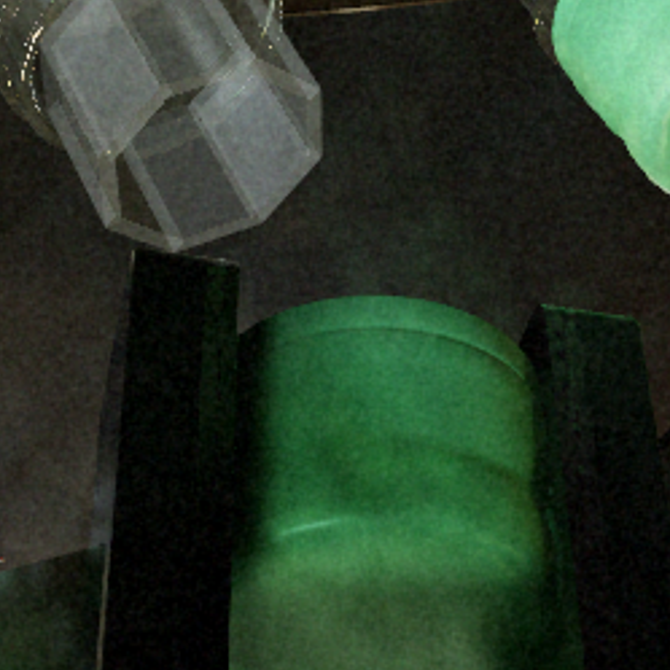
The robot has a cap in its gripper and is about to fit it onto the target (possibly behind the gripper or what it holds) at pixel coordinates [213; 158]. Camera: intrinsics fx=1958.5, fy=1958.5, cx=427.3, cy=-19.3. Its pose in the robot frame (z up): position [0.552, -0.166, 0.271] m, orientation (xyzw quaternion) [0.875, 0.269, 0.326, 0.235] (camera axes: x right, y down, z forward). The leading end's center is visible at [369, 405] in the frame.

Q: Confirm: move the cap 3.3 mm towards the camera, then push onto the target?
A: No. Swing the cap's rear end 23.1° right and 8.0° away from the camera, pivoting on its leading end. Then make that move, and push it straight on.
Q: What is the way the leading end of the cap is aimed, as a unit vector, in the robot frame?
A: [0.30, 0.28, -0.91]
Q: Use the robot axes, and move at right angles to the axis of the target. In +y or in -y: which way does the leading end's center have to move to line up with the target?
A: +y
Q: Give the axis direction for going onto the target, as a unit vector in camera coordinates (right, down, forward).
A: [-0.45, -0.59, 0.68]
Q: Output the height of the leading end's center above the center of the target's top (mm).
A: 25.7
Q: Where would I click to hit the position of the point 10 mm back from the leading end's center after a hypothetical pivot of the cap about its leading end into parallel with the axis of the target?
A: [431, 510]
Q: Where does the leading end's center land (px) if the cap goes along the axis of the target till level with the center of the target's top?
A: [236, 176]
